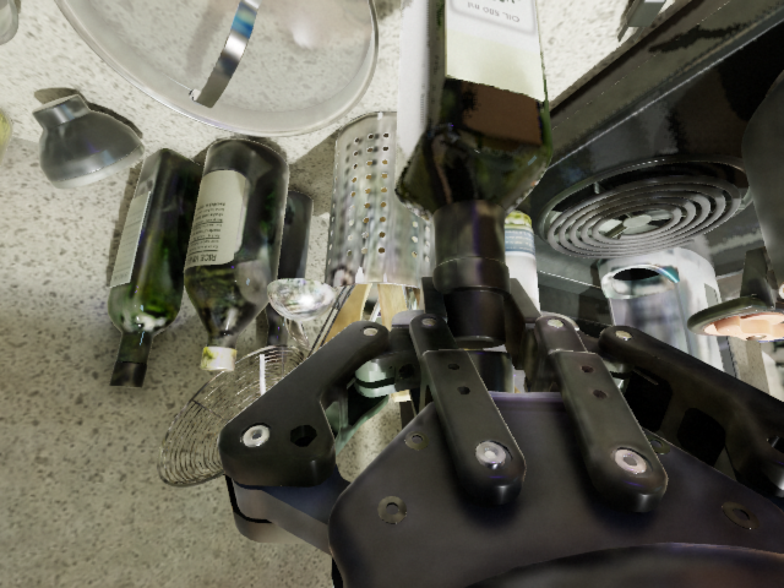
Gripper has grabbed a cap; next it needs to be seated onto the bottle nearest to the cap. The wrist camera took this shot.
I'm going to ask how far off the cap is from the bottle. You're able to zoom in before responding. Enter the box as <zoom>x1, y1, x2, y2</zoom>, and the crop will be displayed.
<zoom>420, 280, 560, 420</zoom>
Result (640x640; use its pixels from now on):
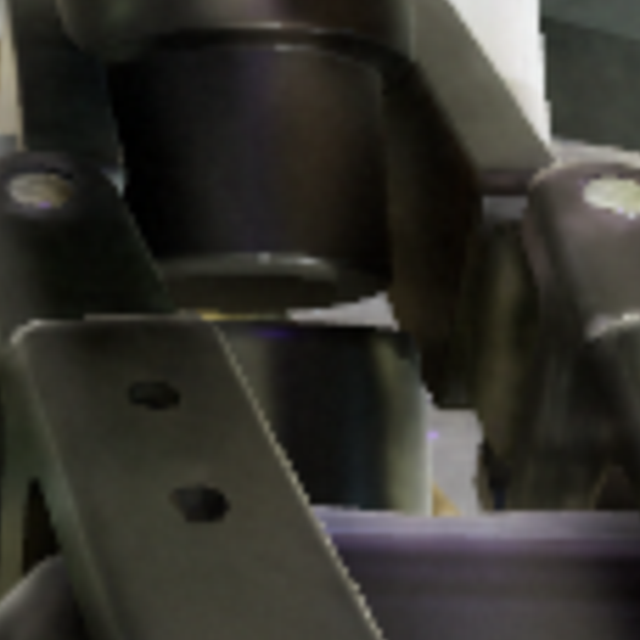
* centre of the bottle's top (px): (240, 290)
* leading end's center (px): (239, 334)
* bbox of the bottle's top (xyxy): [93, 260, 392, 315]
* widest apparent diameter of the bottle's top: 299 px
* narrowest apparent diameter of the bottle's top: 54 px
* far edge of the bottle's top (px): (241, 315)
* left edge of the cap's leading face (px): (63, 333)
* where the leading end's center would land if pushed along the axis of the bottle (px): (238, 299)

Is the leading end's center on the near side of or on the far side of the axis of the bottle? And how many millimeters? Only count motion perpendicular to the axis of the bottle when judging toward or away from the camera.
Can't tell exactly from this view: somewhere between 2.0 mm to the near side and 9.0 mm to the far side. A closer look or another angle would help.

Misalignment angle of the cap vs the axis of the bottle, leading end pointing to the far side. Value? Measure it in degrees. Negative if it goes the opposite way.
-4.4

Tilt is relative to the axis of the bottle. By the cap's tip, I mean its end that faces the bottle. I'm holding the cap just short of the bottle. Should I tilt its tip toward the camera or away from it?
Away from the camera.
